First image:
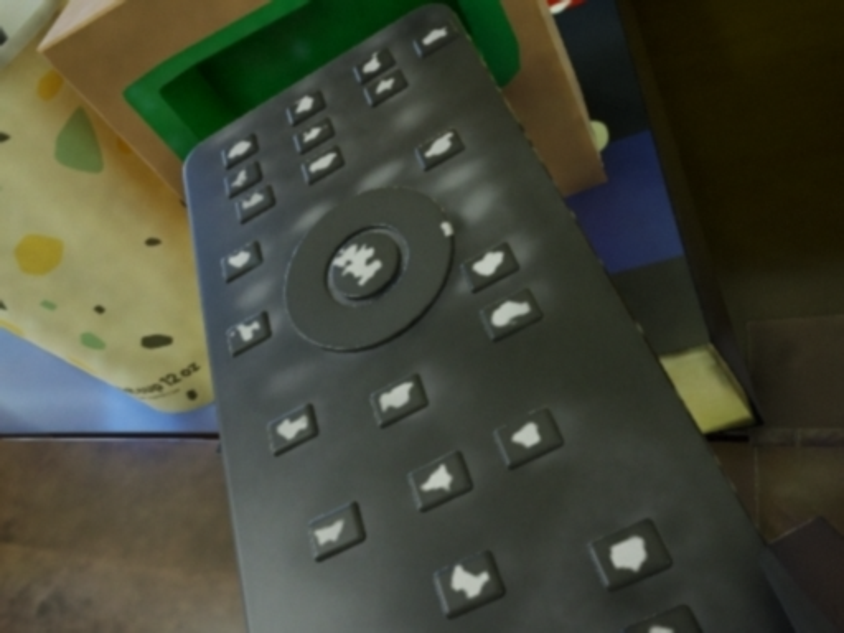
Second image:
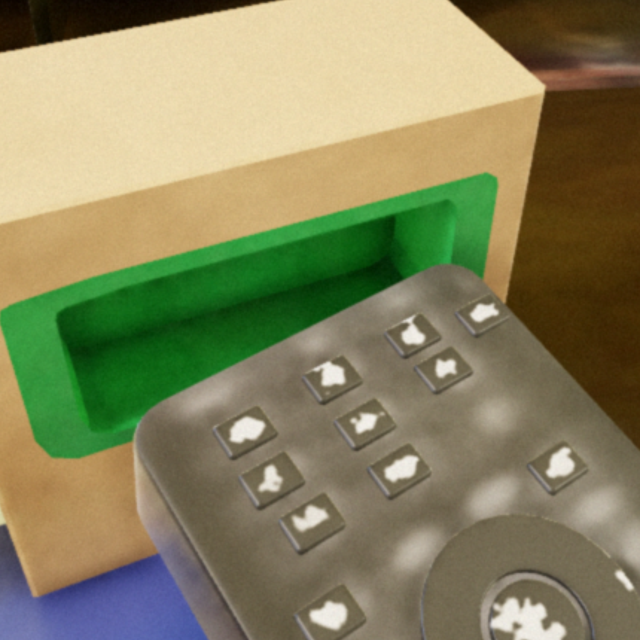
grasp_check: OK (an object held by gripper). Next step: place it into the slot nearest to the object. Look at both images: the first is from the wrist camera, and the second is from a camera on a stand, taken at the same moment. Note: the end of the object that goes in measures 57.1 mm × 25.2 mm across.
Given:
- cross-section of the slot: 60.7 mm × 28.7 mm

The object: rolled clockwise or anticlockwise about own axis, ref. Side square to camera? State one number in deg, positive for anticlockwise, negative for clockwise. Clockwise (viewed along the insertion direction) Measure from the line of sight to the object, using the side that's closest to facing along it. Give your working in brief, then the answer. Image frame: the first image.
Across its leading end, its midline runs from (224, 184) to (455, 44)
Square to the camera, that would run from (206, 161) to (464, 72)
So it's rolled about 15° anticlockwise
Answer: 15
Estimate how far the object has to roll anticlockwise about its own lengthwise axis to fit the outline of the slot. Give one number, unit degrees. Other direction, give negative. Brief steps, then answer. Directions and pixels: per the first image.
Across its leading end, its midline runs from (224, 184) to (455, 44)
Matched to the slot, that would run from (226, 185) to (454, 42)
So it's rolled about 1° clockwise
Answer: 1
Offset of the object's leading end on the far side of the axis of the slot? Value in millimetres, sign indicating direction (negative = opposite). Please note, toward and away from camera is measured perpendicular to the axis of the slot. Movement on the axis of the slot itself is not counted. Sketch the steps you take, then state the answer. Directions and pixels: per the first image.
The first image: leading end at (335, 116), slot at (322, 81)
The second image: leading end at (295, 369), slot at (272, 319)
Let g be the gap along the axis, d the offset away from the first image's camera, and s the offset to the right in the first image
s ≈ 3.5 mm
In the first image it looks 6.0 mm out along the axis: 0.51 g + 0.86 d - 0.02 s = 6.0
In the second image it looks 8.2 mm out along the axis: 0.75 g + 0.36 d + 0.55 s = 8.2
Solving: g = 7.0 mm, d = 2.9 mm
Answer: 2.9
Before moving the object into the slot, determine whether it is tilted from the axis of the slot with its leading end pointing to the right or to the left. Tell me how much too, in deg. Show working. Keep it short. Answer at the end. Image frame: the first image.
Leading end at (335, 116)
50 mm back along its center line: (405, 314)
If it were straight, that would be at (313, 307)
The difference has a component of 93.3 px to the right
At about 6.63 px/mm, that's 93.3 / 6.63 = 14.1 mm
Its tail end leans asin(14.1 / 50) = 16° that way, so its leading end points to the left
Answer: Left, 16°
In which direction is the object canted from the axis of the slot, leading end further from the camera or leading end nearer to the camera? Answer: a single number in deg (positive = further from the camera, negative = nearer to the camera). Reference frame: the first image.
-1
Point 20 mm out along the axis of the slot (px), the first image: (313, 140)
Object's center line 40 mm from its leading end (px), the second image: (467, 603)
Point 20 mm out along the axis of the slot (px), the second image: (324, 417)
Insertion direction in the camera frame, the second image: [-0.39, -0.59, 0.71]
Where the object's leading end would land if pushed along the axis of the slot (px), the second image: (278, 338)
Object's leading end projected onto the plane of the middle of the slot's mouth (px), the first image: (338, 97)
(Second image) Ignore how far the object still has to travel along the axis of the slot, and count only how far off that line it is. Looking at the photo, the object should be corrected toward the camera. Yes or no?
Yes
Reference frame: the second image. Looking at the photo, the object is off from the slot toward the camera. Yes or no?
No
